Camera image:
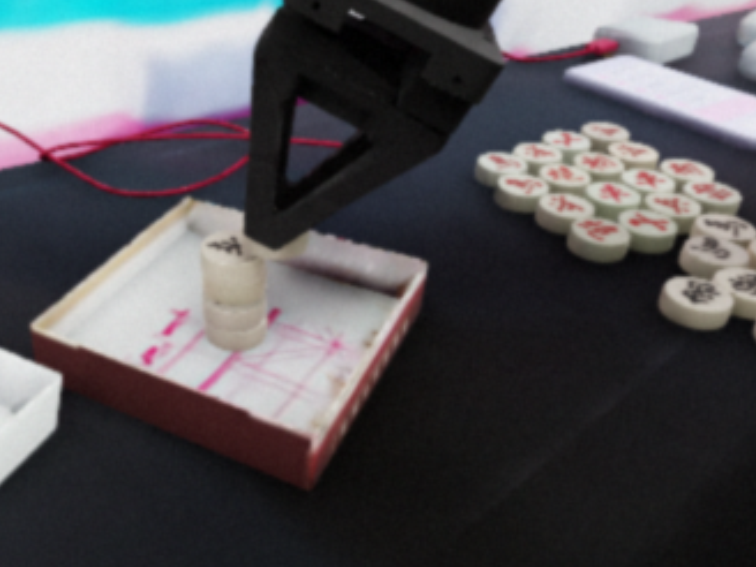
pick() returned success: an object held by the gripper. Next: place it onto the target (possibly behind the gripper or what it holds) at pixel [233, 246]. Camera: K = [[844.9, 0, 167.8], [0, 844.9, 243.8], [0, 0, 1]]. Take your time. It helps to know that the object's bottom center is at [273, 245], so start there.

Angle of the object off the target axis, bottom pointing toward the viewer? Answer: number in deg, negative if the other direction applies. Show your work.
Bottom at [273, 245]
10 mm back along its center line: [275, 222]
If it were straight, that would be at [274, 223]
The difference has a component of 1.4 px away from the viewer
At about 1.31 px/mm, that's 1.4 / 1.31 = 1.1 mm
Its rear end leans asin(1.1 / 10) = 6° that way, so its bottom points toward the viewer
=> 6

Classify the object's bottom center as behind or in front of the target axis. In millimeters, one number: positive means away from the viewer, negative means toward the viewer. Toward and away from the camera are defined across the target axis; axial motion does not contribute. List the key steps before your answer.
Bottom at [273, 245], target at [233, 246]
Gap along the axis ≈ 3.0 mm
Pushed straight on, it lands at [273, 252]
Its miss has a component of 4.4 px toward the viewer
Scale that way ≈ 1.34 px/mm
Offset = 4.4 / 1.34 = 3.3 mm
=> -3.3
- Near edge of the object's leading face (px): [274, 260]
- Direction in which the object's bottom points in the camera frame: [-0.01, 0.90, 0.43]
